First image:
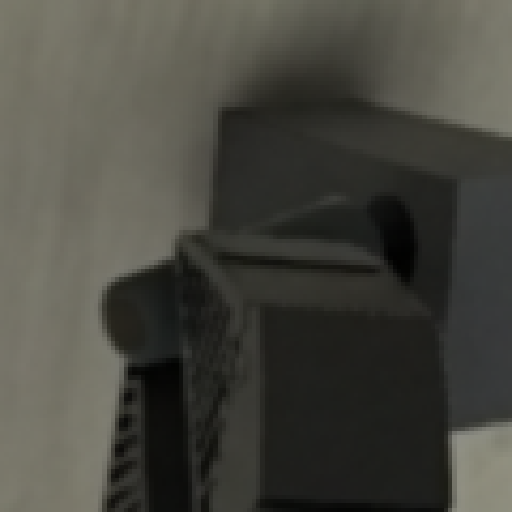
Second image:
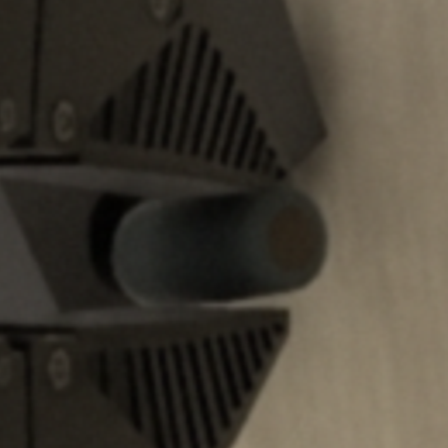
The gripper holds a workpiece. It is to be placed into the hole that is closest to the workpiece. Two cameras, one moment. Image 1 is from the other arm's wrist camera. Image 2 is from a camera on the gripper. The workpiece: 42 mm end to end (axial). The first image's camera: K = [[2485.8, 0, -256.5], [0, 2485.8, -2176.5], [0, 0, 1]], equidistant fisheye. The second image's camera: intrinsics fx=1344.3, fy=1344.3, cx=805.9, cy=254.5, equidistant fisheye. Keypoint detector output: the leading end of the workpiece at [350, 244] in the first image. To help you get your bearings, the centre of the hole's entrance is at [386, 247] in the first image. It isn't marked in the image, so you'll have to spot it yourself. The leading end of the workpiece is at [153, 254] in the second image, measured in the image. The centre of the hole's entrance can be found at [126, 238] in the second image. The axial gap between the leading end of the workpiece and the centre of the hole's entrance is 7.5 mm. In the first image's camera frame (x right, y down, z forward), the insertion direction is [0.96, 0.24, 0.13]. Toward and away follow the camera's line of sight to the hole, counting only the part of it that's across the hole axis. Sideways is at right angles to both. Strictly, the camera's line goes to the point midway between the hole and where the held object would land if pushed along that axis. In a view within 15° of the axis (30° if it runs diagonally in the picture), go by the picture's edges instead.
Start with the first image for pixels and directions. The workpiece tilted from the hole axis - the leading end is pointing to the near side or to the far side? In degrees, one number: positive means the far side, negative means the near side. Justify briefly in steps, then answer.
If it were straight, the workpiece would be seen about 62° from end-on
It's seen about 53° from end-on
Its tail end leans 62 - 53 = 9° to the near side, so its leading end points to the far side
Answer: 9
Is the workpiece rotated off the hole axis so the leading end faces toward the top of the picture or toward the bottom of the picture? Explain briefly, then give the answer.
Leading end at [350, 244]
30 mm back along its center line: [191, 293]
If it were straight, that would be at [170, 260]
The difference has a component of 34.3 px toward the bottom of the picture
At about 5.76 px/mm, that's 34.3 / 5.76 = 6.0 mm
Its tail end leans asin(6.0 / 30) = 12° that way, so its leading end points toward the top of the picture
Answer: Up
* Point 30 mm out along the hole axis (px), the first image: [210, 264]
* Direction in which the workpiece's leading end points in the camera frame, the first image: [0.89, 0.26, 0.38]
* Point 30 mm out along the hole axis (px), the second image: [254, 239]
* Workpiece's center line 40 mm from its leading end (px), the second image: [291, 253]
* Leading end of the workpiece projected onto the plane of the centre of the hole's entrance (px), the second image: [123, 253]
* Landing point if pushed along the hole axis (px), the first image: [392, 239]
